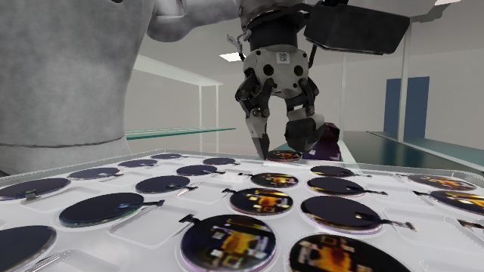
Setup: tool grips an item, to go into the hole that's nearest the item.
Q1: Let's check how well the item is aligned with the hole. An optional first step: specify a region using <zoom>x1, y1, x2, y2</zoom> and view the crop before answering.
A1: <zoom>240, 110, 340, 210</zoom>
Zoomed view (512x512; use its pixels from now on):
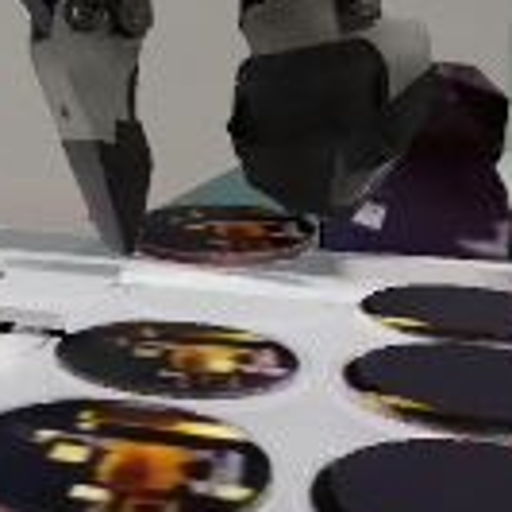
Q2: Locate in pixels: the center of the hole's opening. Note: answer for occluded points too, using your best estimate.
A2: [225, 292]
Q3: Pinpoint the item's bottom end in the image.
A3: [217, 239]
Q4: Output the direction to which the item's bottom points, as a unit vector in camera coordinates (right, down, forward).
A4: [0.04, 0.99, 0.17]
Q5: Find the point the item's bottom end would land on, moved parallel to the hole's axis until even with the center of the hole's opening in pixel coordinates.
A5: [216, 287]
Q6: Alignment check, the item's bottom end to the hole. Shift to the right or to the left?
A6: Right
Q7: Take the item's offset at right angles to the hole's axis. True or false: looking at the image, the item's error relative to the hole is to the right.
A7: False
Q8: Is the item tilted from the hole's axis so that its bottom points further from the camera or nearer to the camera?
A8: Further
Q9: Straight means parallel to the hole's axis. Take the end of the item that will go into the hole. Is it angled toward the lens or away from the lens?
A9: Away from the lens
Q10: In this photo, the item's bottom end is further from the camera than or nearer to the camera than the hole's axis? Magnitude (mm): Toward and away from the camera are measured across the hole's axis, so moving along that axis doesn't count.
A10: Unclear from this view: somewhere between 9 mm nearer and 8 mm further. I'd look again from closer, or from another side.
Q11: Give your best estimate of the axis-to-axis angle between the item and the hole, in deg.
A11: 5
